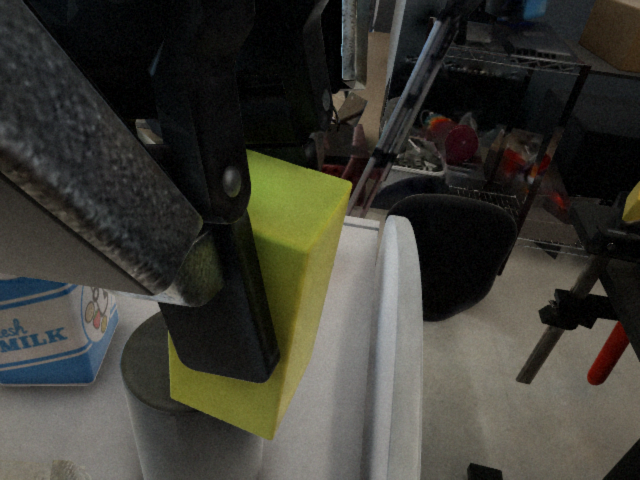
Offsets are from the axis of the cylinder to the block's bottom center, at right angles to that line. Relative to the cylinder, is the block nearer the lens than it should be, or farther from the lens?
Nearer
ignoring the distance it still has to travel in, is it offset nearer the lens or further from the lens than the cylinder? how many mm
nearer the lens, 14.0 mm
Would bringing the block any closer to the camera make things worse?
Yes
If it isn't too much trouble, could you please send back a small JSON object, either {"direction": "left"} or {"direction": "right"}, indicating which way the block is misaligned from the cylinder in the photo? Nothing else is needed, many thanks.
{"direction": "right"}
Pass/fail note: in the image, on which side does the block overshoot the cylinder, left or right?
Right
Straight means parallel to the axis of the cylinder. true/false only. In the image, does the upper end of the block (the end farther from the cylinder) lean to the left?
false
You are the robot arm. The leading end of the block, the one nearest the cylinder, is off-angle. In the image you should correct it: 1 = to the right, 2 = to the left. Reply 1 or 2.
1
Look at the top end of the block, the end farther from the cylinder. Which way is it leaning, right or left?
Right
